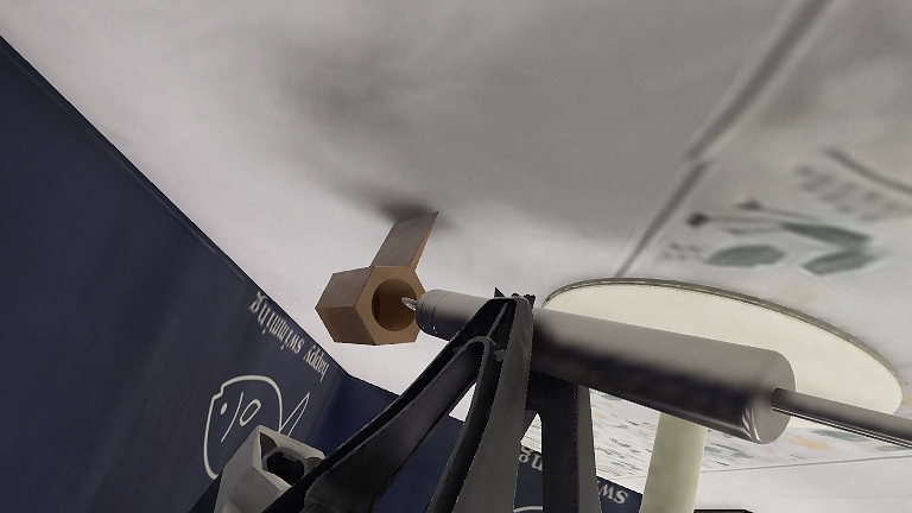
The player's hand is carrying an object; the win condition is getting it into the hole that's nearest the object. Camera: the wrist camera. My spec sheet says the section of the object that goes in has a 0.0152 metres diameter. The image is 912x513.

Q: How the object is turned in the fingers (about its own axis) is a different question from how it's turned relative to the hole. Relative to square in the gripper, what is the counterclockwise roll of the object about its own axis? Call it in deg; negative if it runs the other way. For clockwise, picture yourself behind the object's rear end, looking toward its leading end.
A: 2
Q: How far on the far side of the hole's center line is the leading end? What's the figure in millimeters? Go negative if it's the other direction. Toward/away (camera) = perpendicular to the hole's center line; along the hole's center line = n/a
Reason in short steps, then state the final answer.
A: Leading end at (409,305), hole at (395,304)
Gap along the axis ≈ 10.1 mm
Pushed straight in, it lands at (395,306)
Its miss has a component of 0.1 px toward the camera
Scale that way ≈ 2.35 px/mm
Offset = 0.1 / 2.35 = 0.0 mm
=> 0.0
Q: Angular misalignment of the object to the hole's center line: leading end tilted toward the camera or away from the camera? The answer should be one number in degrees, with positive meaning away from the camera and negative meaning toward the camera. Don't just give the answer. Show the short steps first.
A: If it were straight, the object would be seen about 31° from end-on
It's seen about 29° from end-on
Its rear end leans 31 - 29 = 2° toward the camera, so its leading end points away from the camera
=> 2
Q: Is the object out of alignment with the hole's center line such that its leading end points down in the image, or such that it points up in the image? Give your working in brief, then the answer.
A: Leading end at (409,305)
50 mm back along its center line: (496,327)
If it were straight, that would be at (503,301)
The difference has a component of 25.3 px down in the image
At about 3.62 px/mm, that's 25.3 / 3.62 = 7.0 mm
Its rear end leans asin(7.0 / 50) = 8° that way, so its leading end points up in the image
=> up
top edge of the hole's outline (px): (394,278)
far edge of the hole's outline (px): (417,303)
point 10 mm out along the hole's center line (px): (409,304)
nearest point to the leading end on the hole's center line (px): (409,304)
